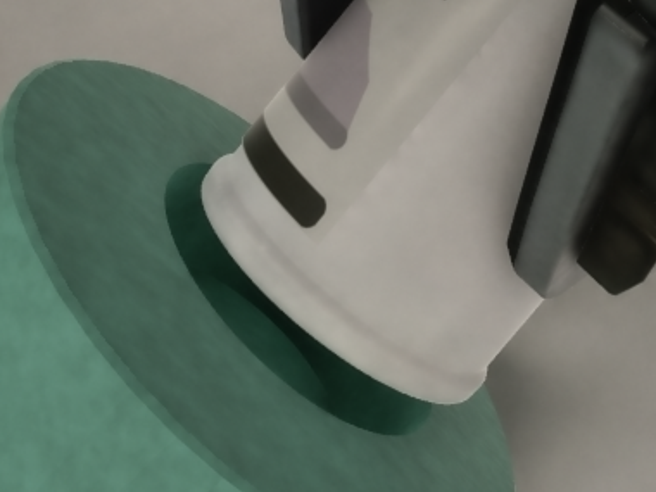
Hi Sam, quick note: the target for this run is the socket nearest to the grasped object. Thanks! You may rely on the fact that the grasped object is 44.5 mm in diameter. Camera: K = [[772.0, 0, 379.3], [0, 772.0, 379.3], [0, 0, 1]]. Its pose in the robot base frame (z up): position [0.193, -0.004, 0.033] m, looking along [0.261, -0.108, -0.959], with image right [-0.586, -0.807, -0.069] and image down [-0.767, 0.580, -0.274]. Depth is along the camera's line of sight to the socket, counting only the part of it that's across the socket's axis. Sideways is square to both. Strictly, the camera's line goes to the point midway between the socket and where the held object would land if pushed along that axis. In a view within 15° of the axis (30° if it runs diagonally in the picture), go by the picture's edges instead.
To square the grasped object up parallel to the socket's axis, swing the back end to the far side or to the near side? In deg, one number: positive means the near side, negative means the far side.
5

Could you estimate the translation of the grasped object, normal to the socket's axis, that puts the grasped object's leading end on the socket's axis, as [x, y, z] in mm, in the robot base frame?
[1.0, 1.5, 2.7]

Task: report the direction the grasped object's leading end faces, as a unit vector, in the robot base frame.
[-0.06, 0.88, -0.47]

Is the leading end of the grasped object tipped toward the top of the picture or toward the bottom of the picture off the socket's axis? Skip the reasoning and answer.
down

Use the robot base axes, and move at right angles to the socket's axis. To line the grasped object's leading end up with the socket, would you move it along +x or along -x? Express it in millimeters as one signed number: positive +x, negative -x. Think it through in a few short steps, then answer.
Move toward the bottom of the picture ≈ -2.1 mm, along [-0.92, -0.15, -0.37]
Move to the far side ≈ -2.4 mm, along [0.39, -0.48, -0.78]
x: -2.1 × -0.92 + -2.4 × 0.39 = 1.0 mm
=> 1.0

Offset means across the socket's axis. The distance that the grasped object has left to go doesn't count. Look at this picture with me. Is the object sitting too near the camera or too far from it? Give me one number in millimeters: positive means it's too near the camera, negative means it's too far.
-2.4 mm

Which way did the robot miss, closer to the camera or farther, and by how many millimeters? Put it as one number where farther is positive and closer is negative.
+2.4 mm
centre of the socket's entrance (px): (312, 293)
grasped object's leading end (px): (340, 288)
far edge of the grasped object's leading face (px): (369, 261)
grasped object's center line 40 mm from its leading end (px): (557, 36)
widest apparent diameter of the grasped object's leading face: 341 px
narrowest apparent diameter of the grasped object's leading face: 100 px
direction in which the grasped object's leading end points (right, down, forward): [-0.64, 0.69, 0.34]
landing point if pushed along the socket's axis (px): (328, 300)
